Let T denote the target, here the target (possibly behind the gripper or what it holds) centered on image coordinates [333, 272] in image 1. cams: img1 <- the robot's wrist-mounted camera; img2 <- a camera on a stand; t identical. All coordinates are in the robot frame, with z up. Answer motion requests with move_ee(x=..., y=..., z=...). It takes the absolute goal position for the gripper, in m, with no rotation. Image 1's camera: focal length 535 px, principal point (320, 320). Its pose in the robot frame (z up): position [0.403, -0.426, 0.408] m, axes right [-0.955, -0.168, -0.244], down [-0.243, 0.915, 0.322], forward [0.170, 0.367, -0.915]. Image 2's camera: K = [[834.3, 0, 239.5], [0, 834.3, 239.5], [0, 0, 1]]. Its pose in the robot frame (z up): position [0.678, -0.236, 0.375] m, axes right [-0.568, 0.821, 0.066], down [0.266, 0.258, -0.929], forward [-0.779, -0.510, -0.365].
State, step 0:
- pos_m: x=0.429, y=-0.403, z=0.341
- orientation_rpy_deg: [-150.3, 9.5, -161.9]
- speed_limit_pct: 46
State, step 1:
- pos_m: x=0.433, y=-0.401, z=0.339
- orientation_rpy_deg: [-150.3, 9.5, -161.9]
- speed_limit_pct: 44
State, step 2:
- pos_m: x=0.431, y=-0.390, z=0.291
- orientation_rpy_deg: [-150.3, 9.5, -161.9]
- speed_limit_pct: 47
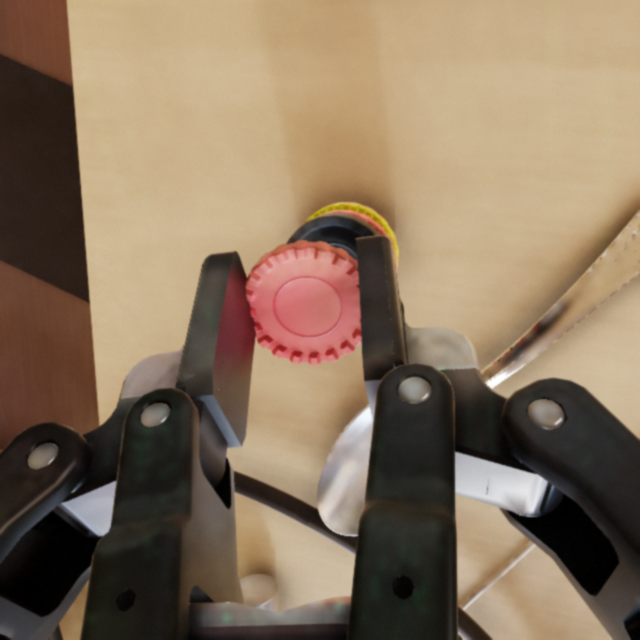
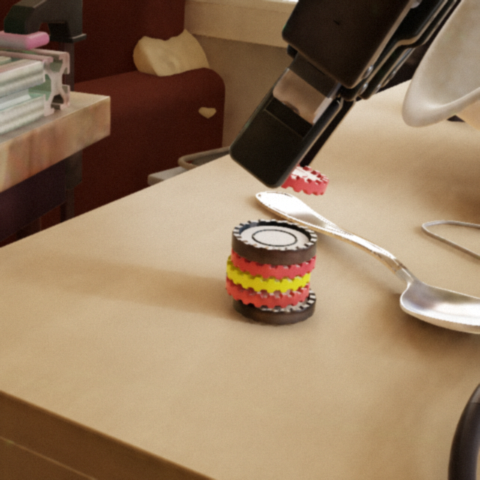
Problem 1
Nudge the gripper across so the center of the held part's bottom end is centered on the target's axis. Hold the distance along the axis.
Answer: move_ee(x=0.430, y=-0.392, z=0.291)
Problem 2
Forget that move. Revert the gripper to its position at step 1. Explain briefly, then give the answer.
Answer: Now at x=0.431, y=-0.390, z=0.291
Move by x=0.002, y=-0.011, z=0.048
x: 0.431 + 0.002 = 0.433
y: -0.390 - 0.011 = -0.401
z: 0.291 + 0.048 = 0.339
=> move_ee(x=0.433, y=-0.401, z=0.339)
